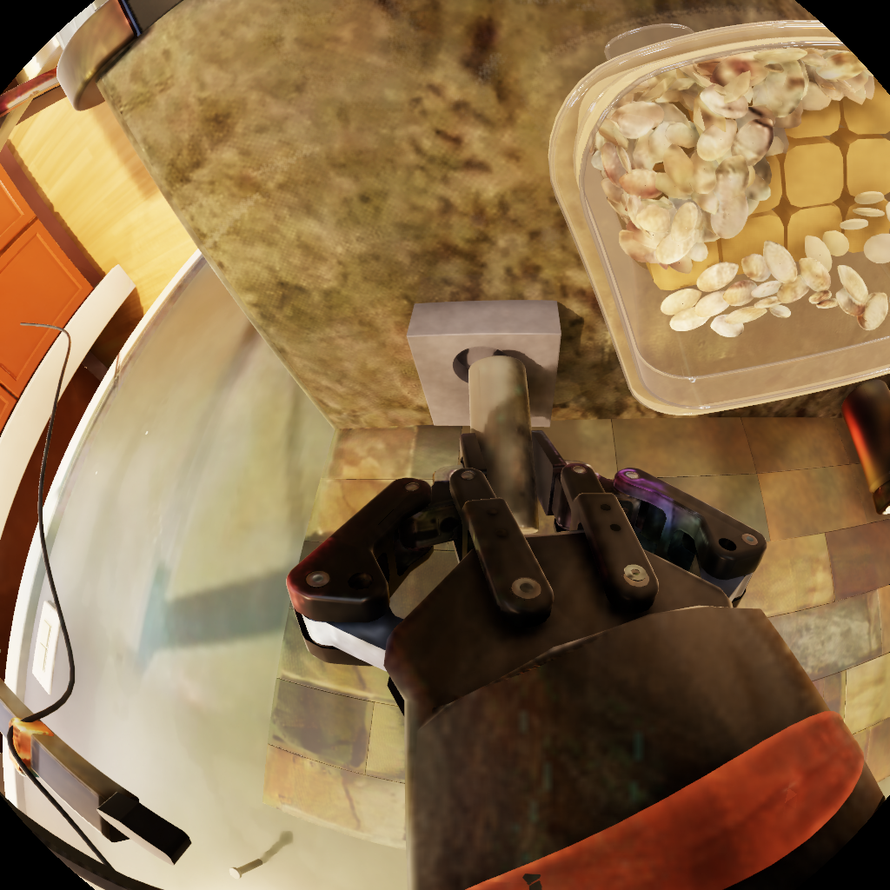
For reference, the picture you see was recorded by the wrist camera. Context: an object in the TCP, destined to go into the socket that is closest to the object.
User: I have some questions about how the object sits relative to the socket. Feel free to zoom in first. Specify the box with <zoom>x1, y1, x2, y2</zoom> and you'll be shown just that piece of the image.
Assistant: <zoom>410, 330, 630, 550</zoom>
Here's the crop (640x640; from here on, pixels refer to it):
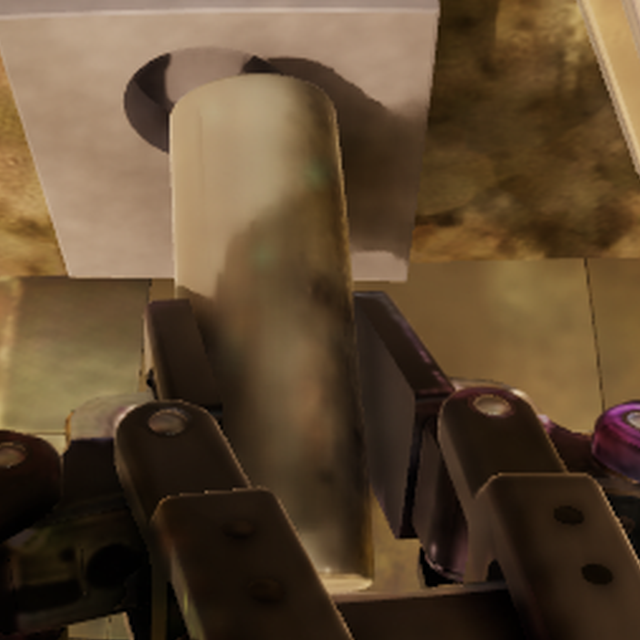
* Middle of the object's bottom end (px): (252, 115)
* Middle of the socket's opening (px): (211, 108)
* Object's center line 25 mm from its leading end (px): (261, 252)
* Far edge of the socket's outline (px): (210, 163)
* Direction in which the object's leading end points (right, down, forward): [-0.01, -0.94, 0.34]
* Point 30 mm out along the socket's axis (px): (202, 252)
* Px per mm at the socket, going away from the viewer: 3.9
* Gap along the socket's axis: 4.3 mm
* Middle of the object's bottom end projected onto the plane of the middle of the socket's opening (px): (252, 96)
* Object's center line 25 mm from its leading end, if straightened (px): (247, 237)
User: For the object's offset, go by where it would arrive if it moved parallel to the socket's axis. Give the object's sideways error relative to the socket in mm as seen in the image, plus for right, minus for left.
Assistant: +6.8 mm
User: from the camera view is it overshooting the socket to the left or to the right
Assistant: to the right
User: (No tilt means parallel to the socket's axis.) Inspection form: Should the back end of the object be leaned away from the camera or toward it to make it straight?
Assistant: The back end should be leaned 10.3° toward the camera.
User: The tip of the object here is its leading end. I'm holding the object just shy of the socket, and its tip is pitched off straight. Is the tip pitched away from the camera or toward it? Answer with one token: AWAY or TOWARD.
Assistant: TOWARD
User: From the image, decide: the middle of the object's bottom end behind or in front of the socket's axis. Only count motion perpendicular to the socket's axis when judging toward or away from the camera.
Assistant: In front
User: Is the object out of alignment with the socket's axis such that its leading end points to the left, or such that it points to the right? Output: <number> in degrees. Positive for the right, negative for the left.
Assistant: -5.8
